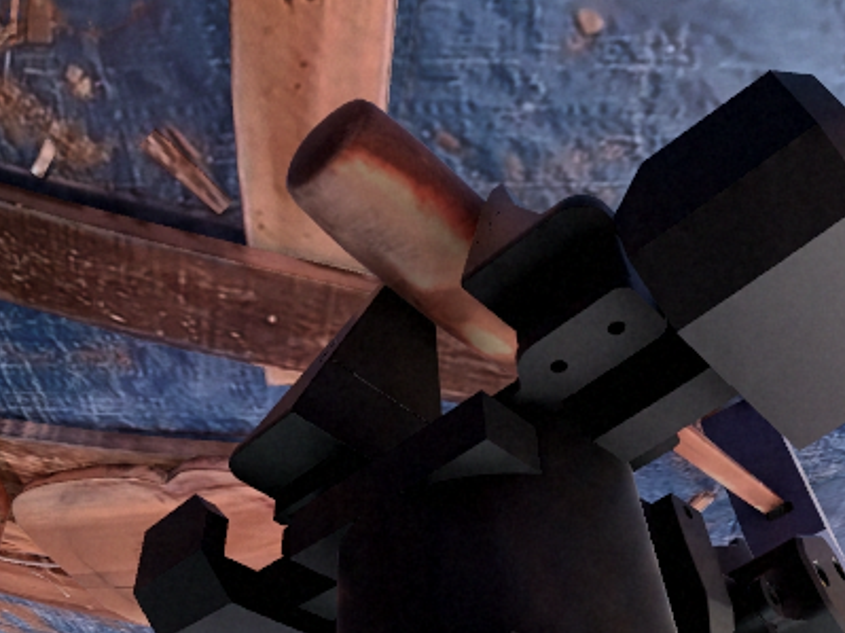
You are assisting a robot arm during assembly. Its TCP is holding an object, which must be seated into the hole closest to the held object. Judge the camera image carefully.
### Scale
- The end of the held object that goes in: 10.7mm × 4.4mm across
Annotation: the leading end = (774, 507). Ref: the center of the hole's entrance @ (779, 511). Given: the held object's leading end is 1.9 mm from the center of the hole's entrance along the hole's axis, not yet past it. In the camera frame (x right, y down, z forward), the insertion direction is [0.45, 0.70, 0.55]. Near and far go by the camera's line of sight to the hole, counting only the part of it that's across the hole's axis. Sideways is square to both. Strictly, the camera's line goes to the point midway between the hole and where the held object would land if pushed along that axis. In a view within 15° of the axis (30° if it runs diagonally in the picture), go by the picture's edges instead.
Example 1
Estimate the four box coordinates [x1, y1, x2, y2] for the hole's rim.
[767, 502, 792, 520]

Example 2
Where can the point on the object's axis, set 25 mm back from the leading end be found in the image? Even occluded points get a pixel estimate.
(751, 489)

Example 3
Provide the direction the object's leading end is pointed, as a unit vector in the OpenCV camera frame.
[0.57, 0.59, 0.58]

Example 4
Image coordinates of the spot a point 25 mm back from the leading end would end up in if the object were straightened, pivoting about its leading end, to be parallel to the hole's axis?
(757, 482)

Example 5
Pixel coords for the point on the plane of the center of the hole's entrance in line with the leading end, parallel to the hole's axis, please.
(775, 509)

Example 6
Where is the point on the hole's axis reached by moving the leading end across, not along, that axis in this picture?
(778, 509)

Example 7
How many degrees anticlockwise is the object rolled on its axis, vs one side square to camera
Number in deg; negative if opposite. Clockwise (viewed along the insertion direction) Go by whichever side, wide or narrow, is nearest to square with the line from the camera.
-24

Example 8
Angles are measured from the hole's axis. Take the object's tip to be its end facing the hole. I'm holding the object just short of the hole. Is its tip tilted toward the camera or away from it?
Away from the camera.

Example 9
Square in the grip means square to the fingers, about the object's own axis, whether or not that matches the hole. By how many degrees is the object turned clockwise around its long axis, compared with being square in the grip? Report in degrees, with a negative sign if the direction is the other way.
-1

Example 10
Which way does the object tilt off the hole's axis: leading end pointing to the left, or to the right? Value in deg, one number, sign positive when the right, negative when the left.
+9

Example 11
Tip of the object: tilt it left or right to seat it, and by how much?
Left by 9°

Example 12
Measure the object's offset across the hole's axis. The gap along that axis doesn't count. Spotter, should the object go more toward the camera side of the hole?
Yes

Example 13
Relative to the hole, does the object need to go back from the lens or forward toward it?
Forward toward the lens, 2.1 mm.
